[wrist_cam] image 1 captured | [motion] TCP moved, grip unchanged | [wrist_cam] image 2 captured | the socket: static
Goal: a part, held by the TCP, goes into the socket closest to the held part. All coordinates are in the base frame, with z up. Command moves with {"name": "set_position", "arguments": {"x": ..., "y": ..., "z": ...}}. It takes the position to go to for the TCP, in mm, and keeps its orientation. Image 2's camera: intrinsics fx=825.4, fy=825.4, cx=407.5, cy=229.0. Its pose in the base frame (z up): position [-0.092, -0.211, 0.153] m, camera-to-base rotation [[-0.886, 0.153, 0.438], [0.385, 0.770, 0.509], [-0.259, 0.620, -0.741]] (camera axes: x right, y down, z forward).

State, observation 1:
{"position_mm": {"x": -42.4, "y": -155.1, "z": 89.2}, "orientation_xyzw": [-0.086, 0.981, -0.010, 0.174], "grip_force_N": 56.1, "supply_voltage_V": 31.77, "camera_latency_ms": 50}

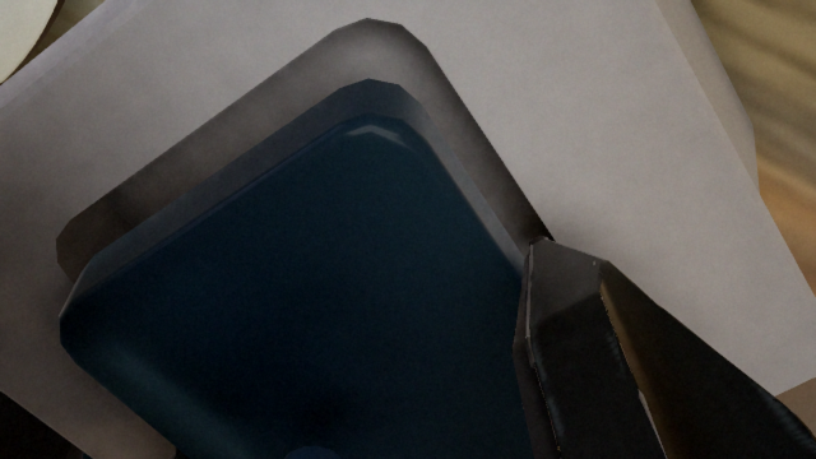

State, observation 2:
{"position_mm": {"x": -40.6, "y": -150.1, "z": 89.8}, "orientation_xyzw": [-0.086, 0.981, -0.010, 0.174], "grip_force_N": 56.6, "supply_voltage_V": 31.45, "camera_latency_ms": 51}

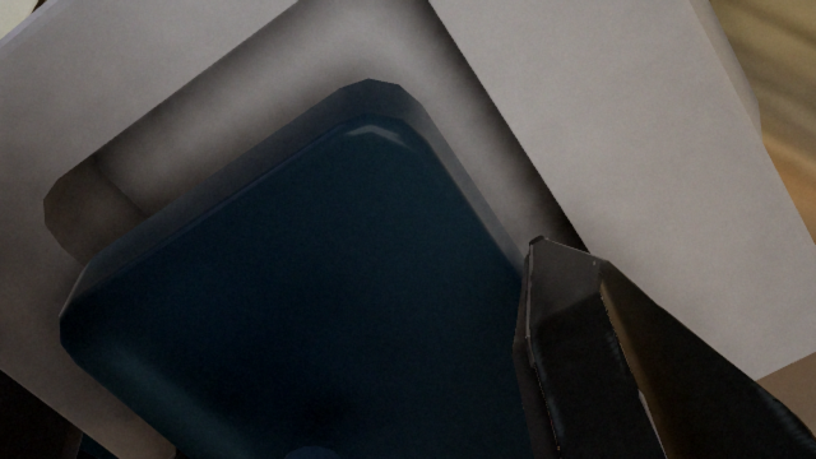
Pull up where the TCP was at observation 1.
{"x": -42.4, "y": -155.1, "z": 89.2}
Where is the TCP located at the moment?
{"x": -40.6, "y": -150.1, "z": 89.8}
